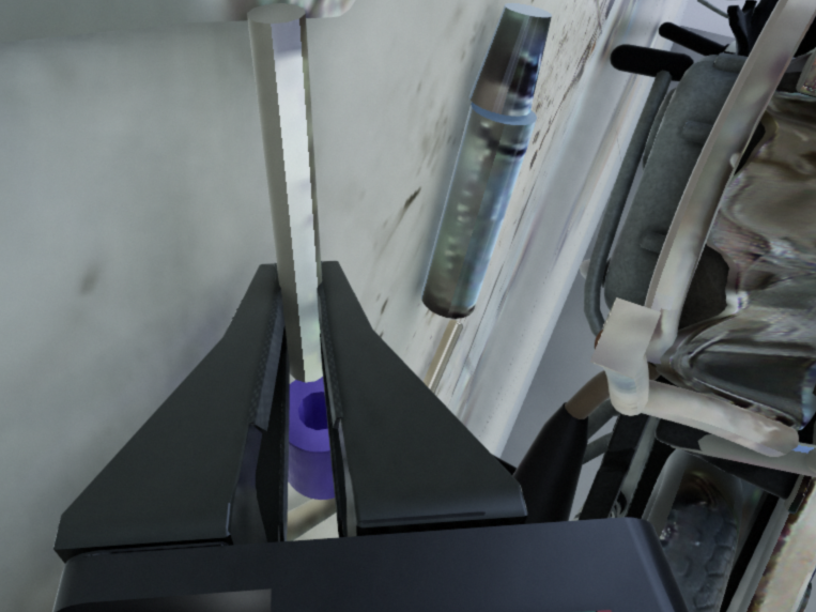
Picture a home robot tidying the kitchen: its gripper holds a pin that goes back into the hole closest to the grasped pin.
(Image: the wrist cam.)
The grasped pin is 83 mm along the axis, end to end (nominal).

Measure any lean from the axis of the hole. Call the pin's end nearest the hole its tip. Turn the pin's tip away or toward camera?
away
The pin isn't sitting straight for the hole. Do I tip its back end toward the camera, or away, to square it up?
Toward
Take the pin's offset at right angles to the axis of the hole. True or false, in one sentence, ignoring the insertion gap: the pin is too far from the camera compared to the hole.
True, it is too far from the camera.
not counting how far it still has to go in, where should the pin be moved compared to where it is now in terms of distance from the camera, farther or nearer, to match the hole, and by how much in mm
nearer, 2.5 mm
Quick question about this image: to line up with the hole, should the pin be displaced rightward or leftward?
It should be displaced rightward.
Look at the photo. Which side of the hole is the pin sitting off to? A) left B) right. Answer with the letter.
A
